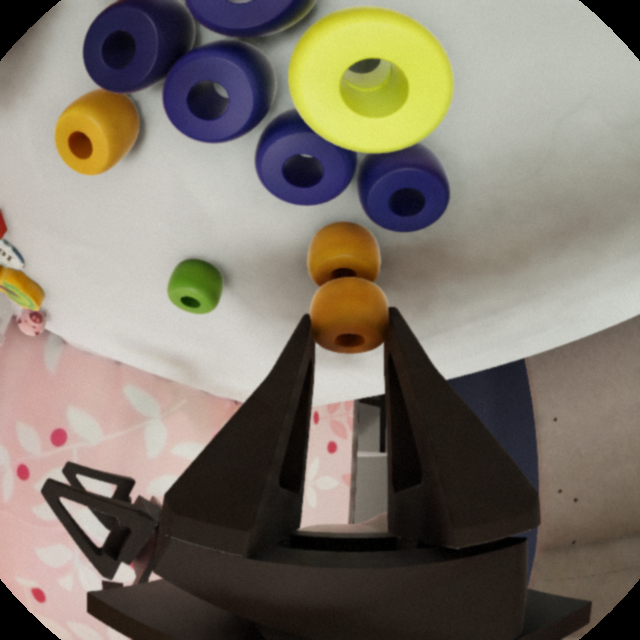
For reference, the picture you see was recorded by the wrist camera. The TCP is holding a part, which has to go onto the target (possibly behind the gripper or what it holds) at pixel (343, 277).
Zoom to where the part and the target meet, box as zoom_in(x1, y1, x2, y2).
zoom_in(280, 200, 440, 360)
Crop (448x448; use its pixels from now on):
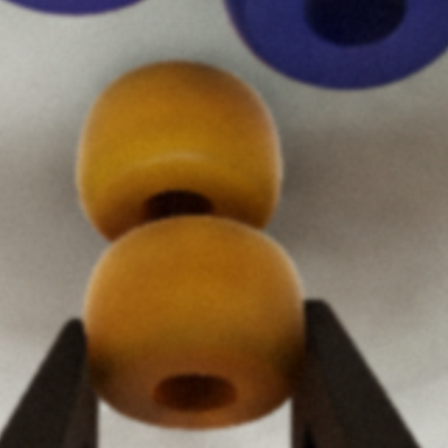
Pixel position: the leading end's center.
(194, 269)
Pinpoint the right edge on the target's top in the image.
(272, 218)
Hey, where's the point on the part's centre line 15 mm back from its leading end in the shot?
(195, 369)
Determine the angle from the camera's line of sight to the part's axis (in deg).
55°
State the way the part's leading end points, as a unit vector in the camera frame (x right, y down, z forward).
[0.05, -0.87, 0.49]
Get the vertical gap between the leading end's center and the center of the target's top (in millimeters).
6.2 mm
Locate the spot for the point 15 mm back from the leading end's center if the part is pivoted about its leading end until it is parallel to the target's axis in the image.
(193, 369)
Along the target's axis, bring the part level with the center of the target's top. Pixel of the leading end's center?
(195, 231)
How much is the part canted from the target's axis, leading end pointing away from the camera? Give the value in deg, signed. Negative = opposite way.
1
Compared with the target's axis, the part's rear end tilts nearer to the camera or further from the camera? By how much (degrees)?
nearer, 1°
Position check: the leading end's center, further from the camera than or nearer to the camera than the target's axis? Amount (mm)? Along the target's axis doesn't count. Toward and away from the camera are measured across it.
further, 3.5 mm
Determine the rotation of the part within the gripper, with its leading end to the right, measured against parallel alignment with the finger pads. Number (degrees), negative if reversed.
0
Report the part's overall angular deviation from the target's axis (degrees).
1°
